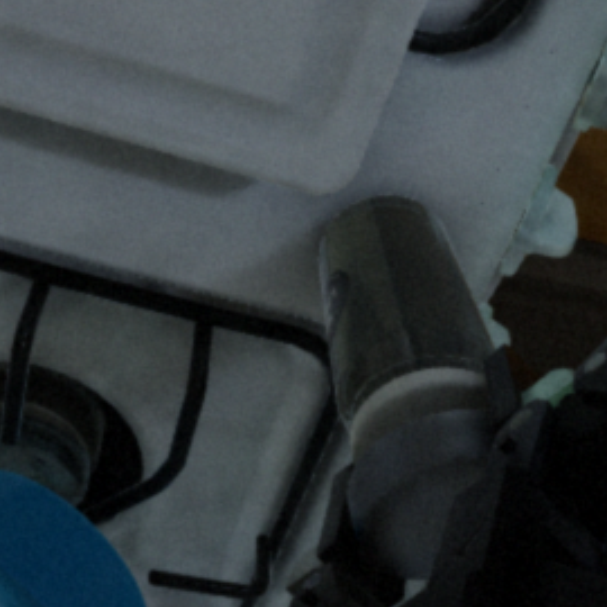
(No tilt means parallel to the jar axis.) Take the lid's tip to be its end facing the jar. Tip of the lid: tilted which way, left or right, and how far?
3° to the left
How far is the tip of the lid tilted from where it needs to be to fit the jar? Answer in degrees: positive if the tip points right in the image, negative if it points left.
-3°
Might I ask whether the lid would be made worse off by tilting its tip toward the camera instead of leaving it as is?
Yes
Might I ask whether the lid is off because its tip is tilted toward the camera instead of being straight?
Yes
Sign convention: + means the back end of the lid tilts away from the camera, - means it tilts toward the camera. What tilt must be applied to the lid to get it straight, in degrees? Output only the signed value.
-5
